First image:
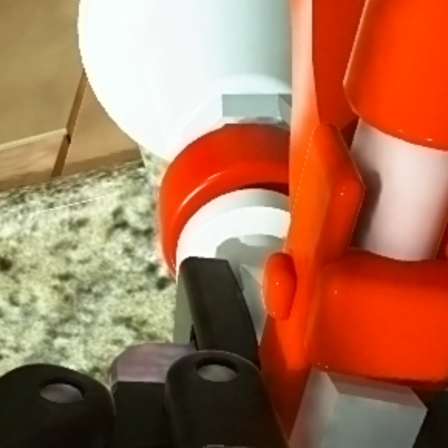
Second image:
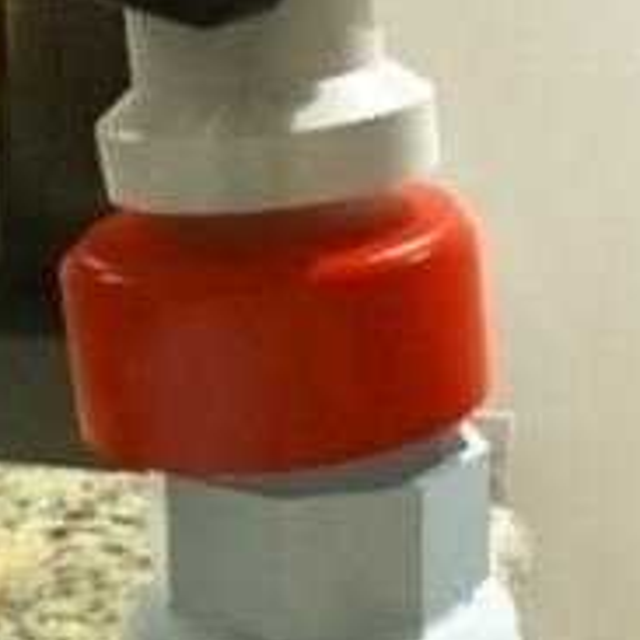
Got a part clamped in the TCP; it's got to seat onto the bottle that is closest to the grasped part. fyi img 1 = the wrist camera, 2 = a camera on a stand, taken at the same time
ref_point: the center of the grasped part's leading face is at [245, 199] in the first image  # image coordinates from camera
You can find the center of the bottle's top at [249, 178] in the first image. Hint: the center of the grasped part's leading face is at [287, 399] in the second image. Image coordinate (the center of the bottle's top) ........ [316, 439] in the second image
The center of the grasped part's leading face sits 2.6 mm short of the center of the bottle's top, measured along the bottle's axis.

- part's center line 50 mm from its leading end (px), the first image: [279, 376]
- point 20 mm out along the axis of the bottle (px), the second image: [313, 193]
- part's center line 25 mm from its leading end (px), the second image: [250, 94]
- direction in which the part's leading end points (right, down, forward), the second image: [0.10, 0.96, 0.25]
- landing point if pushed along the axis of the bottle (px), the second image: [287, 429]
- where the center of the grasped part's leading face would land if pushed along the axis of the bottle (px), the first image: [244, 193]

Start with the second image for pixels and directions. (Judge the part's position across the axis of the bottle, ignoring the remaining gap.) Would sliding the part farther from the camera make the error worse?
Yes

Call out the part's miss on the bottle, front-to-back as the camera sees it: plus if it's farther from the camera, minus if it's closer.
+2.6 mm

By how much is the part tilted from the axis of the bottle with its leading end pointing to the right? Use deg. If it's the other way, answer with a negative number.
6

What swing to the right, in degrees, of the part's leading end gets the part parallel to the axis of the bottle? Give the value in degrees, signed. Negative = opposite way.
-6

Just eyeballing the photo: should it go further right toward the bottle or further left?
It should go further right.

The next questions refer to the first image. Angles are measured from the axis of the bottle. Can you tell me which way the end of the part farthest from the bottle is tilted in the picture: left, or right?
Right

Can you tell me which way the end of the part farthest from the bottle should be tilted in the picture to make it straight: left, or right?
Left
